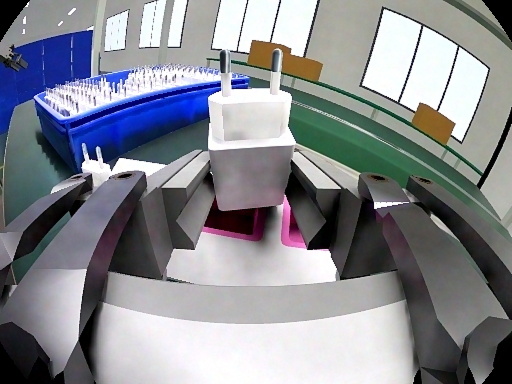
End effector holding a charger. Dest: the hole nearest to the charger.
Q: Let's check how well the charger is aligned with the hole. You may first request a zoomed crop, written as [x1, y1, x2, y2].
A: [70, 0, 350, 280]
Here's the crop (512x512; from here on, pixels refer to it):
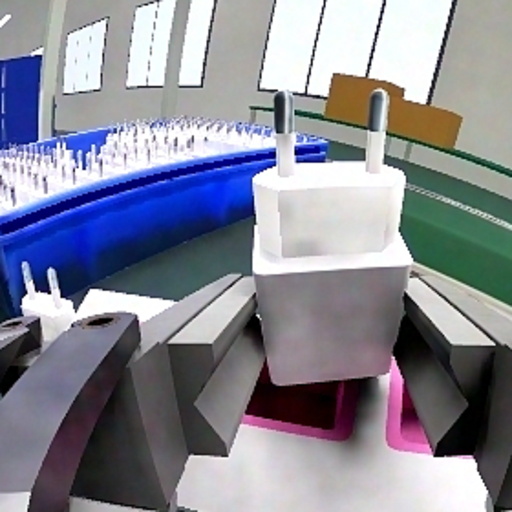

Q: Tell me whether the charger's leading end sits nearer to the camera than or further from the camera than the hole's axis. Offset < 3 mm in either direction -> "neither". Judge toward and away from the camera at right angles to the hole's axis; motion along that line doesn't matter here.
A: further

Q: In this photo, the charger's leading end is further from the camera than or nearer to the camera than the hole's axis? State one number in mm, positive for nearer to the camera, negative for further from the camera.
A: -7

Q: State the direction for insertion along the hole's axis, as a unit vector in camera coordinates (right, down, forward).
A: [-0.11, 0.54, 0.84]

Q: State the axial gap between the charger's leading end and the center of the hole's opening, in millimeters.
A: 8 mm

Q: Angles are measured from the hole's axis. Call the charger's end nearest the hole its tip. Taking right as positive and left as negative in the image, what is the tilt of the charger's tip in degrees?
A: 4°

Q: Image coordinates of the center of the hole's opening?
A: (280, 378)

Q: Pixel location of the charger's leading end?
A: (327, 351)

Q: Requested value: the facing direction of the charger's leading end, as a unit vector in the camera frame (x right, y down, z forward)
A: [-0.03, 0.65, 0.76]

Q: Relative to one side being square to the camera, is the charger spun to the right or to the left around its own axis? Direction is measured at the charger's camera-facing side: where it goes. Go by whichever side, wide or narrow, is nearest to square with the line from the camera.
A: right

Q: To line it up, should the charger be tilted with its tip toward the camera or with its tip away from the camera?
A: Tilt it 8° with its tip away from the camera.

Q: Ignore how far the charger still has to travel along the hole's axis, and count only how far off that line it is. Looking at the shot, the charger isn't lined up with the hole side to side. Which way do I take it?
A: Left

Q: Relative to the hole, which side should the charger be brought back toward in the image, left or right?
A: Left

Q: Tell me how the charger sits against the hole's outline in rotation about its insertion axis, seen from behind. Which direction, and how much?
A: Counterclockwise, 16 degrees

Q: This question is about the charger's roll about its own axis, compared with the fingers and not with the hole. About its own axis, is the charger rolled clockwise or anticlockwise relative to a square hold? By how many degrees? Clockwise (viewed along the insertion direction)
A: anticlockwise, 8 degrees

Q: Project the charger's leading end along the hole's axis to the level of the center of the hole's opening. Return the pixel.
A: (325, 363)

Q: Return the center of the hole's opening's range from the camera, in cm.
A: 12.5 cm

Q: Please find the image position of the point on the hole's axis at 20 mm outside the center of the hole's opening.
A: (279, 345)

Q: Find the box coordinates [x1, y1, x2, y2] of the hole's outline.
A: [207, 332, 349, 431]
